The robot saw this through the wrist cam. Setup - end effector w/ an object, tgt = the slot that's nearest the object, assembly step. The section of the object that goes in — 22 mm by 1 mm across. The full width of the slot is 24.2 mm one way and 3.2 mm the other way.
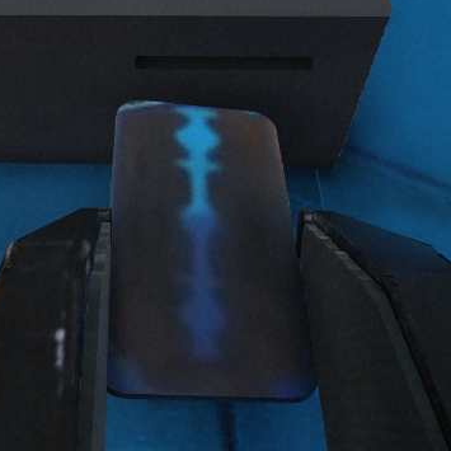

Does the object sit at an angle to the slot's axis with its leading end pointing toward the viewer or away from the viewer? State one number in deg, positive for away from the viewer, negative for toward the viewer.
13
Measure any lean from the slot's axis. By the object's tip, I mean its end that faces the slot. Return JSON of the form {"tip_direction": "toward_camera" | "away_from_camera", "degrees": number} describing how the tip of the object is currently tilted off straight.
{"tip_direction": "away_from_camera", "degrees": 13}
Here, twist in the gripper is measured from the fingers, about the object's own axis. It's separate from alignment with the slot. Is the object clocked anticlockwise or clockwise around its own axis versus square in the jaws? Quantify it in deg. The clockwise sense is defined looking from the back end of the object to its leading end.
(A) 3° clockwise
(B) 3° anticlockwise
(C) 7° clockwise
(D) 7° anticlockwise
C
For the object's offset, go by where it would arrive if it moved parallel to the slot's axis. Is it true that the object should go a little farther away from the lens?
Yes
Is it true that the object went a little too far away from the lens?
No
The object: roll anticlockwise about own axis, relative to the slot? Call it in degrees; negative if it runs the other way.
-8
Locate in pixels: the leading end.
[196, 107]
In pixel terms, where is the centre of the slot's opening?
[224, 63]
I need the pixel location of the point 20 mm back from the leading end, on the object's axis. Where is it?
[200, 232]
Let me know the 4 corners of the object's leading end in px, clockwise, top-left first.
[122, 95], [271, 112], [269, 118], [121, 101]
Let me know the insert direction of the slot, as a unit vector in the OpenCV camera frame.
[0.04, -0.85, 0.53]
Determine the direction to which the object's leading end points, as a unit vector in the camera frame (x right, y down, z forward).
[0.06, -0.70, 0.71]
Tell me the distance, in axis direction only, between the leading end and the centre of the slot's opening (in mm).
8.5
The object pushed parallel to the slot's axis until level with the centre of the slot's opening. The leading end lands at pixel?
[195, 52]
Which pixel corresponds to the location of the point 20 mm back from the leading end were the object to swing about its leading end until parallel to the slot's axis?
[199, 252]
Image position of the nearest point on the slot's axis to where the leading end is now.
[227, 117]
